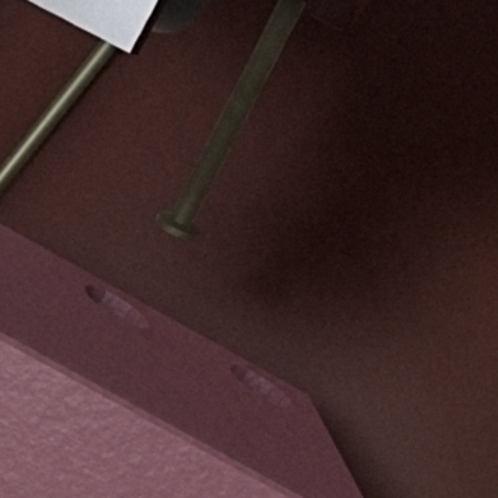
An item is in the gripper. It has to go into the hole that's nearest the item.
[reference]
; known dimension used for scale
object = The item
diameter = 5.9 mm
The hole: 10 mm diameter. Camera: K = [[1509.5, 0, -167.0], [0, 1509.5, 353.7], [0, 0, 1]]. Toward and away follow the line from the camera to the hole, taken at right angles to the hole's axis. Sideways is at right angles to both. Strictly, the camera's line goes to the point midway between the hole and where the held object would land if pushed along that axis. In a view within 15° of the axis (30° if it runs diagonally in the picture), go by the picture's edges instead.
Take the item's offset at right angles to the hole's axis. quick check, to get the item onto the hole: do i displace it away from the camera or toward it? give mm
toward the camera, 3.9 mm

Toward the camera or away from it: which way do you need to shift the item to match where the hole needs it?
Toward

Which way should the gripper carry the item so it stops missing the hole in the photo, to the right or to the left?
It should carry it to the left.

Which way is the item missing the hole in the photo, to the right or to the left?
It's missing it to the right.

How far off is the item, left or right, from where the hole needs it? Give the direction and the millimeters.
0.9 mm right

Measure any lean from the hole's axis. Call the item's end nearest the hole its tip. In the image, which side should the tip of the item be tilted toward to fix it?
Left

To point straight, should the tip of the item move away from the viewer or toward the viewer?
toward

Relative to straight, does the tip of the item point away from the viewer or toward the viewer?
away

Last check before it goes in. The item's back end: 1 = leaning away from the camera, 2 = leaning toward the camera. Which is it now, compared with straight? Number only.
2
